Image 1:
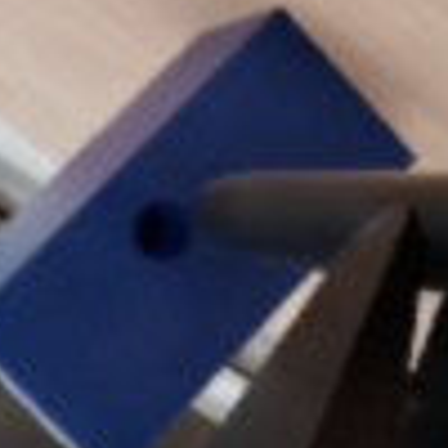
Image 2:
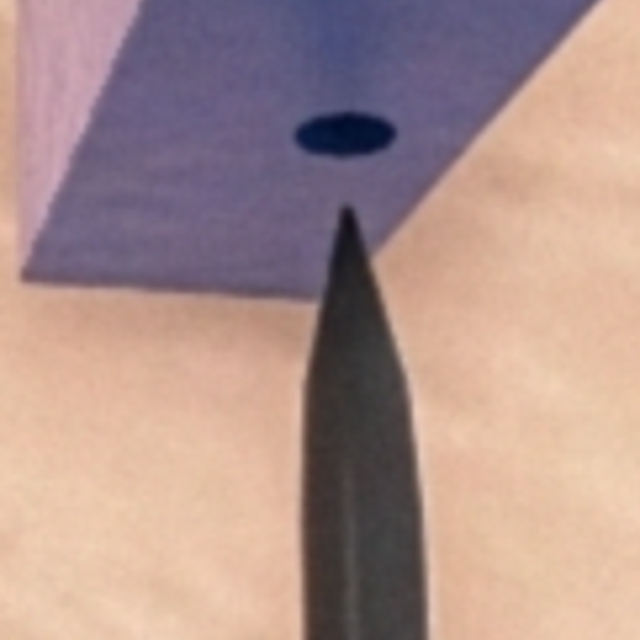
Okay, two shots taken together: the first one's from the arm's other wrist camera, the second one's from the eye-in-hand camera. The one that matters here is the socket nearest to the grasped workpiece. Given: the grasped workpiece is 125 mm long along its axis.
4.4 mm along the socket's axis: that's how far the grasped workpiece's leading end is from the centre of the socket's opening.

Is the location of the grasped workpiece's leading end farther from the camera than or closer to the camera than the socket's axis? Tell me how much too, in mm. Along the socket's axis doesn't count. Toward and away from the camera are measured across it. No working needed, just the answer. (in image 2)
3.1 mm farther
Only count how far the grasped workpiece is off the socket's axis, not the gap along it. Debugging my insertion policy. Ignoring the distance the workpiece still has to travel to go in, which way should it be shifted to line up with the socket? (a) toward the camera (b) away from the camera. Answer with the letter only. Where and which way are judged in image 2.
a
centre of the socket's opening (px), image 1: [162, 231]
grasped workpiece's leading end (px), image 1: [184, 210]
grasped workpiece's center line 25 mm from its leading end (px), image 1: [261, 216]
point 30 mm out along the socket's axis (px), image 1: [248, 242]
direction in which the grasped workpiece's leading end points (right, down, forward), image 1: [-0.26, 0.07, 0.96]
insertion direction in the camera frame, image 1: [-0.25, 0.08, 0.96]
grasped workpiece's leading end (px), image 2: [347, 207]
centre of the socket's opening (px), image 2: [345, 135]
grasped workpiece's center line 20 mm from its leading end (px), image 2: [359, 469]
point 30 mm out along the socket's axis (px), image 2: [366, 534]
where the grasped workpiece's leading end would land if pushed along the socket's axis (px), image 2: [344, 154]
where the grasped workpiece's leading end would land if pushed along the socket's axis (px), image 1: [173, 209]
